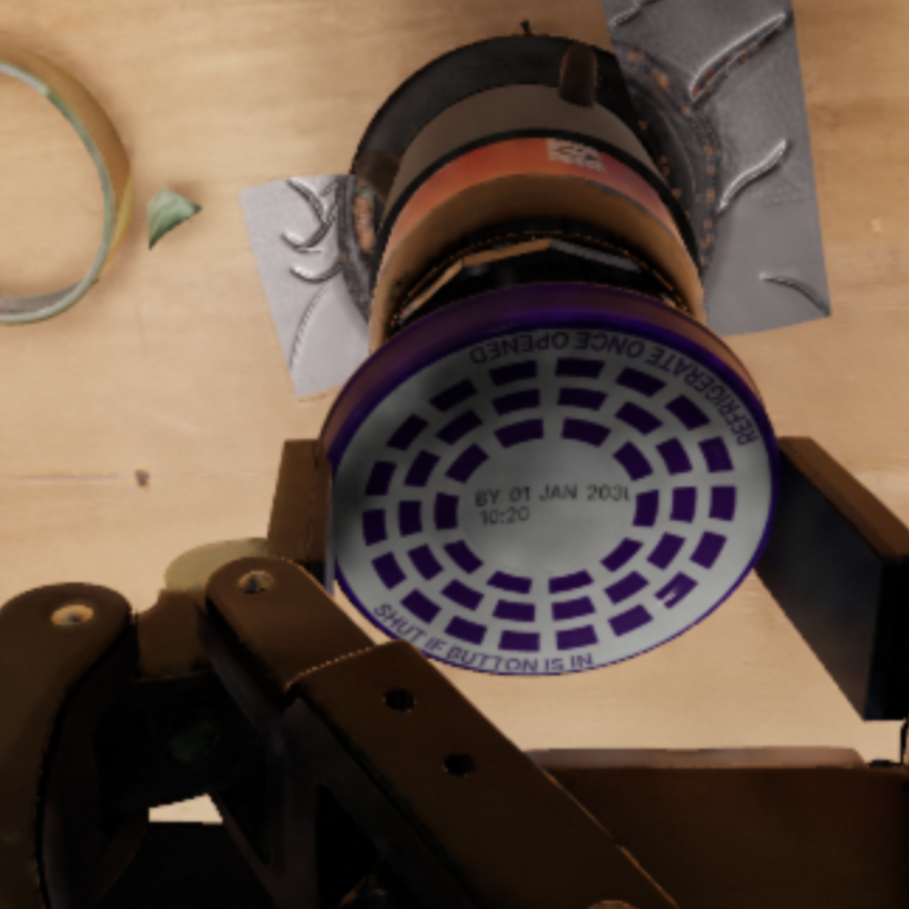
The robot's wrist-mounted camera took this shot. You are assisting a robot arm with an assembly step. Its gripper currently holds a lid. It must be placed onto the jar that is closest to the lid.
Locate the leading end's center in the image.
(538, 479)
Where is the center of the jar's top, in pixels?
(541, 405)
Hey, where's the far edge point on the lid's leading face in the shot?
(550, 640)
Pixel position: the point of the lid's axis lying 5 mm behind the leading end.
(544, 500)
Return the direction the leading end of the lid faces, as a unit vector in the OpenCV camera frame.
[0.00, -0.49, 0.87]
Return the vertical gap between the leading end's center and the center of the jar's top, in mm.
41 mm
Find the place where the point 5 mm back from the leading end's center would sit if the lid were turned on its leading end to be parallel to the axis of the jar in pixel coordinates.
(540, 495)
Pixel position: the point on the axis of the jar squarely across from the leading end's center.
(553, 520)
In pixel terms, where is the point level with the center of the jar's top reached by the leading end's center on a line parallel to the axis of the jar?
(529, 371)
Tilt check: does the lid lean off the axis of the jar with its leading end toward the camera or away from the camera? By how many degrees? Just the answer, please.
Toward, 11°
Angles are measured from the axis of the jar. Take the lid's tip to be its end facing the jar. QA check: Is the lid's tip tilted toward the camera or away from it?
The tip is tilted 11° toward the camera.
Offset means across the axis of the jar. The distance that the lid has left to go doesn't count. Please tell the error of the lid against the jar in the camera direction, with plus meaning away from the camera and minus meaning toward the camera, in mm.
-7 mm
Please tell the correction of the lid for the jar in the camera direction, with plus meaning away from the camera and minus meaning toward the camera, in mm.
+7 mm
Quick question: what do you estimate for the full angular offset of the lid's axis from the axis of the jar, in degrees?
12°
